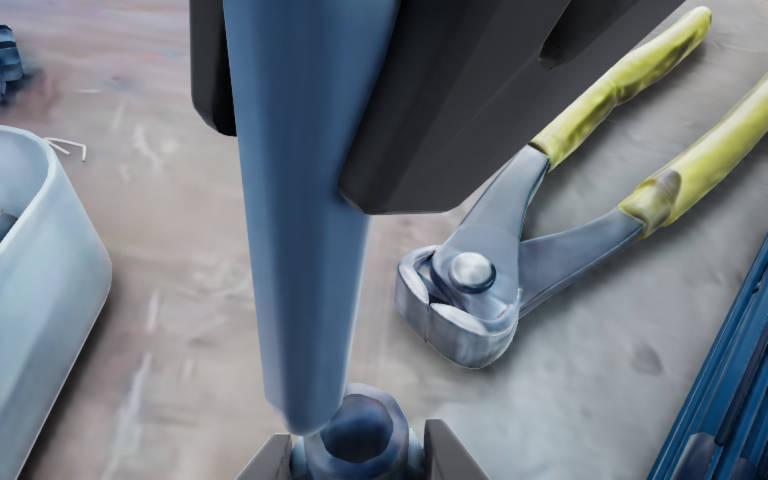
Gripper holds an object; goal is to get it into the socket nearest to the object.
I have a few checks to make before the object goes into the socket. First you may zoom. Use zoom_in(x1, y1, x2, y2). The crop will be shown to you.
zoom_in(130, 170, 430, 470)
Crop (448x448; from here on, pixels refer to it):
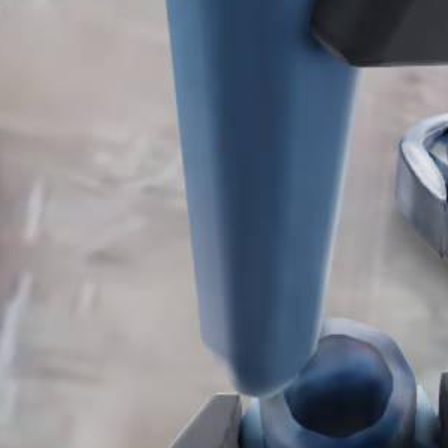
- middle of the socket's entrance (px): [338, 384]
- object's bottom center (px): [260, 362]
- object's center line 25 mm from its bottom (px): [263, 233]
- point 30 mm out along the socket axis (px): [335, 200]
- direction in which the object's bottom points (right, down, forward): [-0.10, 0.58, 0.81]
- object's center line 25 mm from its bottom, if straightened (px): [238, 205]

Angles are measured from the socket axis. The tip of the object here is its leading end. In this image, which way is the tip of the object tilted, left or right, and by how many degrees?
Left, 4 degrees

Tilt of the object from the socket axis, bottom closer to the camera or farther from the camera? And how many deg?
6° farther

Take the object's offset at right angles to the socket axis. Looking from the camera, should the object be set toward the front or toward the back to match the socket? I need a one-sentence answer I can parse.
It should be set toward the front.

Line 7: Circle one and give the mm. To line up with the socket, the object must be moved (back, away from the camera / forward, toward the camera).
Forward, toward the camera, 1 mm
